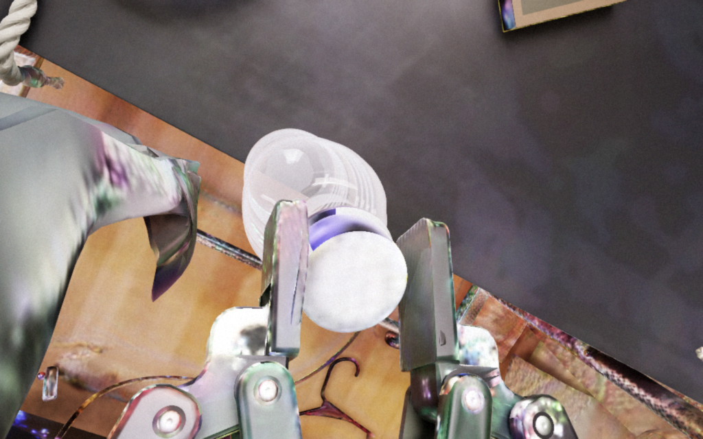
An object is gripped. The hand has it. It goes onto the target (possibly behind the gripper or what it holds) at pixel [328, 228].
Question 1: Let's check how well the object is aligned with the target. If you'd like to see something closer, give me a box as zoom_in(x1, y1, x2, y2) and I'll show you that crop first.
zoom_in(180, 110, 430, 360)
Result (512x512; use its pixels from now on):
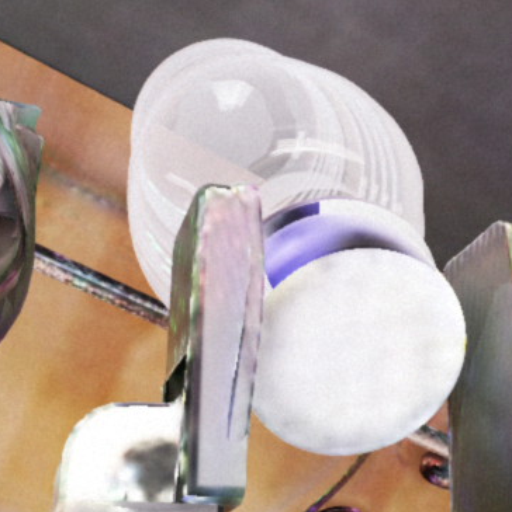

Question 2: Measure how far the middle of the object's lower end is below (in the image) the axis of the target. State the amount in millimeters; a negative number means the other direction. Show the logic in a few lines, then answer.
Leading end at (327, 300), target at (304, 242)
Gap along the axis ≈ 40.4 mm
Pushed straight on, it lands at (287, 240)
Its miss has a component of 3.2 px toward the top of the picture
Scale that way ≈ 5.37 px/mm
Offset = 3.2 / 5.37 = 0.6 mm
Answer: -0.6

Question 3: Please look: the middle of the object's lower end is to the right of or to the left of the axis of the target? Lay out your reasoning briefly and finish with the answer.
Leading end at (327, 300), target at (304, 242)
Gap along the axis ≈ 40.4 mm
Pushed straight on, it lands at (287, 240)
Its miss has a component of 17.3 px to the left
Scale that way ≈ 5.47 px/mm
Offset = 17.3 / 5.47 = 3.2 mm
Answer: Left

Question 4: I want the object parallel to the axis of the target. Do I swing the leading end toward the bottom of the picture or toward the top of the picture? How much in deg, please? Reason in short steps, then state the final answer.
Leading end at (327, 300)
10 mm back along its center line: (342, 331)
If it were straight, that would be at (340, 321)
The difference has a component of 10.7 px toward the bottom of the picture
At about 7.17 px/mm, that's 10.7 / 7.17 = 1.5 mm
Its back end leans asin(1.5 / 10) = 9° that way, so its leading end points toward the top of the picture
Answer: 9 degrees down
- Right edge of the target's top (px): (404, 238)
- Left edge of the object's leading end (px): (213, 308)
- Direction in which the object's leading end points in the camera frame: [-0.23, -0.34, 0.91]
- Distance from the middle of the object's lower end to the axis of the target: 3.2 mm
